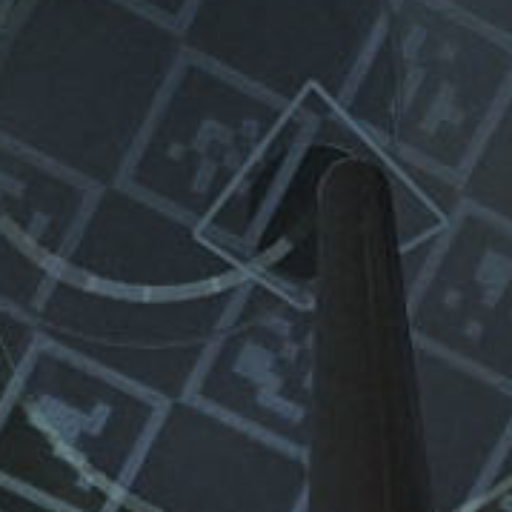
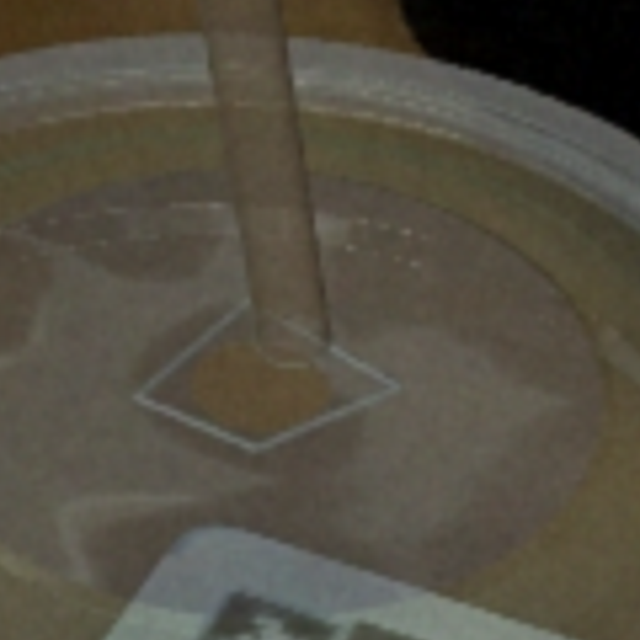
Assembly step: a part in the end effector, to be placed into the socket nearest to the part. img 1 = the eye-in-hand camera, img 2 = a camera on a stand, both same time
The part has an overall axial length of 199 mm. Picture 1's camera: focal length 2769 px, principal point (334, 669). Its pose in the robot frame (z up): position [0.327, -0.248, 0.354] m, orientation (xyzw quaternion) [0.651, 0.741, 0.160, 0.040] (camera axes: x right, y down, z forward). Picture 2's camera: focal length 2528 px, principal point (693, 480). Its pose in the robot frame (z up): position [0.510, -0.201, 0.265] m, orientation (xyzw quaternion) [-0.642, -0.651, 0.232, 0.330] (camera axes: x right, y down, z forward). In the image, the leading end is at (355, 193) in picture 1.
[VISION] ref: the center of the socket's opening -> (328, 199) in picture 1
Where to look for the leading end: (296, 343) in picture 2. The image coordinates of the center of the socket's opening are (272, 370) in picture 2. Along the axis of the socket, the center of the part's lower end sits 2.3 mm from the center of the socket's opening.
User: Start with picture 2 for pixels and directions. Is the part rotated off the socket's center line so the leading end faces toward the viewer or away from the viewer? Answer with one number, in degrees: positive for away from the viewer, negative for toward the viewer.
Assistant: 2
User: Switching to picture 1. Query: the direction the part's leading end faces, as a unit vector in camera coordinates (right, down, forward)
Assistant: [0.00, -0.31, 0.95]
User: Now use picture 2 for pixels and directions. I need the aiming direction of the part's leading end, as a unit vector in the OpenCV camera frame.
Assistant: [0.01, 0.70, 0.71]
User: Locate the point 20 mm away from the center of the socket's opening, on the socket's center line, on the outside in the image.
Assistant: (277, 172)
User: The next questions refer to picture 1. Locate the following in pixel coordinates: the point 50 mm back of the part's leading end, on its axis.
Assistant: (360, 308)
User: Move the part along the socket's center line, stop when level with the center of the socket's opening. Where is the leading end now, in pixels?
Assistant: (350, 190)
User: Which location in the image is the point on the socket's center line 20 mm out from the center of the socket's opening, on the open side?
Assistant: (367, 233)
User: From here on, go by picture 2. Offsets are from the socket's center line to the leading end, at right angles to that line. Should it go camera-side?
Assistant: Yes.
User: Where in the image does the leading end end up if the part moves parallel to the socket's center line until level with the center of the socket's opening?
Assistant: (295, 364)
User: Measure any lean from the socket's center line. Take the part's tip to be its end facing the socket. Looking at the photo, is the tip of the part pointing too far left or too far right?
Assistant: It's pointing too far right.
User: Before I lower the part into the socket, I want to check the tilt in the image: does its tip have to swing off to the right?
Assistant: No
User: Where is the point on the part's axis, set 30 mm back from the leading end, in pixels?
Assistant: (245, 38)
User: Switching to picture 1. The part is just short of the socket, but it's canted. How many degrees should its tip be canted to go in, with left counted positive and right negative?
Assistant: +9°
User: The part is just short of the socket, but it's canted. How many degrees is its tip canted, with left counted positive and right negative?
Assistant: -9°
